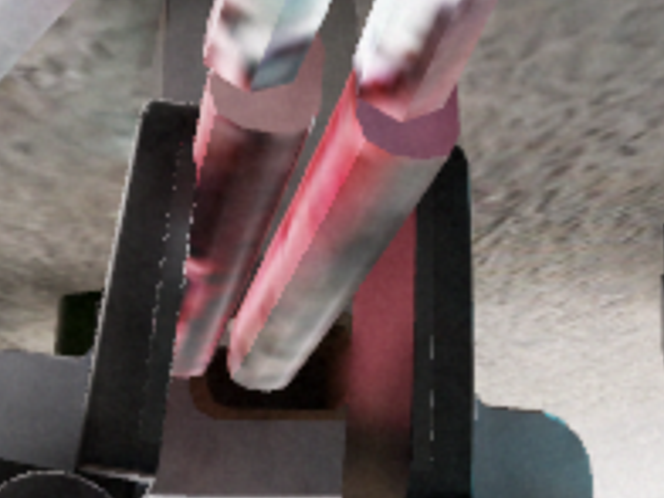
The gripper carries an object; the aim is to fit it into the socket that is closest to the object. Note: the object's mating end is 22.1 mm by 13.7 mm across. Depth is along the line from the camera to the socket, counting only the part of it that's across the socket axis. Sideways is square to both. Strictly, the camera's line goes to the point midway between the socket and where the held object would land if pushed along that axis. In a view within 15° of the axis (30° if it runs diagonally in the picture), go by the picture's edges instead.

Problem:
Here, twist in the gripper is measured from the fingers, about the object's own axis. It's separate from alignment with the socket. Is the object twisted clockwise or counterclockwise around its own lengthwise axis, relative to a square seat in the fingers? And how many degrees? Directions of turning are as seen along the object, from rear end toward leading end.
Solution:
0°

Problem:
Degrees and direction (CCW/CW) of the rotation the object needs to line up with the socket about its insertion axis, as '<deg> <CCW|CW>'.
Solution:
7 CCW

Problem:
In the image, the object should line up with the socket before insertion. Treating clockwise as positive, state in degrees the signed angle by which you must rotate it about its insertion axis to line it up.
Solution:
-7°

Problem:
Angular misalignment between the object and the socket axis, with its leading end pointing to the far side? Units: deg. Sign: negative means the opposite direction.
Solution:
-4

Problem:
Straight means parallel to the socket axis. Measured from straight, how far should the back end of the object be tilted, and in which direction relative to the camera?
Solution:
4°, toward the camera

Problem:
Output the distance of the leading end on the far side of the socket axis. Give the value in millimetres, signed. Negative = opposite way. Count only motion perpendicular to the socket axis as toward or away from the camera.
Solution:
-6.4

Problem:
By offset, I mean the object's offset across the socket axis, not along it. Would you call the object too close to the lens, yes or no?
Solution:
Yes

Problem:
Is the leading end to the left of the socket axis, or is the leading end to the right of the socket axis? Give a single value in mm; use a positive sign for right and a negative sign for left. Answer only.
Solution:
-9.4

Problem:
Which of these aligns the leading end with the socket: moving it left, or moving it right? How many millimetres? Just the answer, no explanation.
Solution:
9.4 mm right

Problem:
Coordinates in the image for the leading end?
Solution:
(222, 340)

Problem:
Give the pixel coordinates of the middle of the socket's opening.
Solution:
(282, 364)

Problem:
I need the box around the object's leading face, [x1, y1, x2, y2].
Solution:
[145, 291, 297, 391]

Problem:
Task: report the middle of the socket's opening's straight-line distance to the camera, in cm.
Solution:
15.1 cm

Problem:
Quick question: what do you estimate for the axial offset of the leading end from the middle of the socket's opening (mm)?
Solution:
12.4

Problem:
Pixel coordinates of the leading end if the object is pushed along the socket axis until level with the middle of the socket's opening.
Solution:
(210, 362)

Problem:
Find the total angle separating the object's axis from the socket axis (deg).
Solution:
5
